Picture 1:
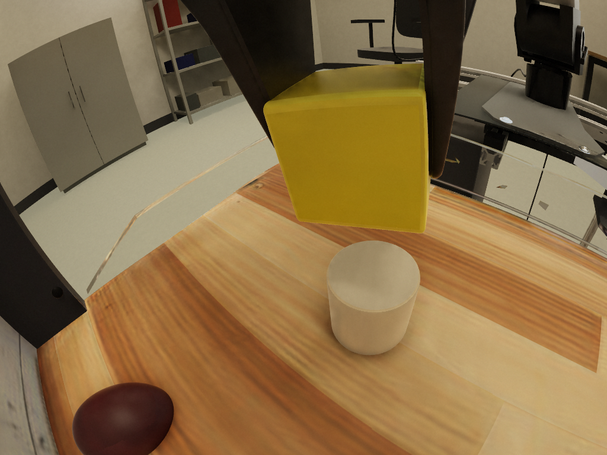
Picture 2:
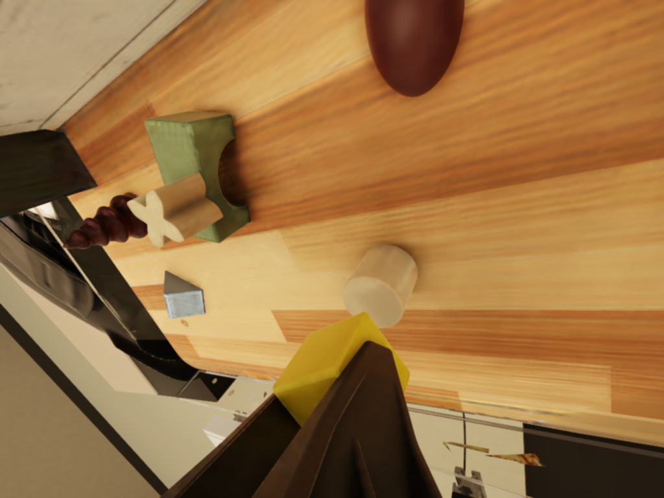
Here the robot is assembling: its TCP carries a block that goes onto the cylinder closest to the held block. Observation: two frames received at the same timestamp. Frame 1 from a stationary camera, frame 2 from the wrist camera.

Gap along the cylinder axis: 26 mm
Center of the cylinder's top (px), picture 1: (373,271)
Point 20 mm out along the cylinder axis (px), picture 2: (354,335)
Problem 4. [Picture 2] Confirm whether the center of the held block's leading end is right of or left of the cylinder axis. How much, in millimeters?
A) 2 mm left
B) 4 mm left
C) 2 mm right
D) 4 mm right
D
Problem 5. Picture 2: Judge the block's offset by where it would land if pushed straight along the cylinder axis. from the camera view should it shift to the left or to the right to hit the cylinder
to the left
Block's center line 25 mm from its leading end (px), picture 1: (357,94)
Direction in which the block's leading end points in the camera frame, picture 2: [0.39, -0.41, 0.82]
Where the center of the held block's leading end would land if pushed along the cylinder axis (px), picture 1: (369,261)
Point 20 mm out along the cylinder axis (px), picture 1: (376,219)
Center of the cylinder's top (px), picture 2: (370,304)
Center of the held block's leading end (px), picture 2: (357,351)
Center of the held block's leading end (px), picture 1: (371,191)
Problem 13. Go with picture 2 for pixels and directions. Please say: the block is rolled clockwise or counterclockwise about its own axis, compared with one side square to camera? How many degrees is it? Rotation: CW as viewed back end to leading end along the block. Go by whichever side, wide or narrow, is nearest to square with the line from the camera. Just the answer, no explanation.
Clockwise, 35°
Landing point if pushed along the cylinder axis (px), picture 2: (379,308)
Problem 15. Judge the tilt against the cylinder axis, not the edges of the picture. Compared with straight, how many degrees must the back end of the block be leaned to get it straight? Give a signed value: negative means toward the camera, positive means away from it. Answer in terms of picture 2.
+6°
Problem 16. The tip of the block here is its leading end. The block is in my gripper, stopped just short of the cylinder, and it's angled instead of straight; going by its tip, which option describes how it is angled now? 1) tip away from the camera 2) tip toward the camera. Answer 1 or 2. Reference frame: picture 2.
1
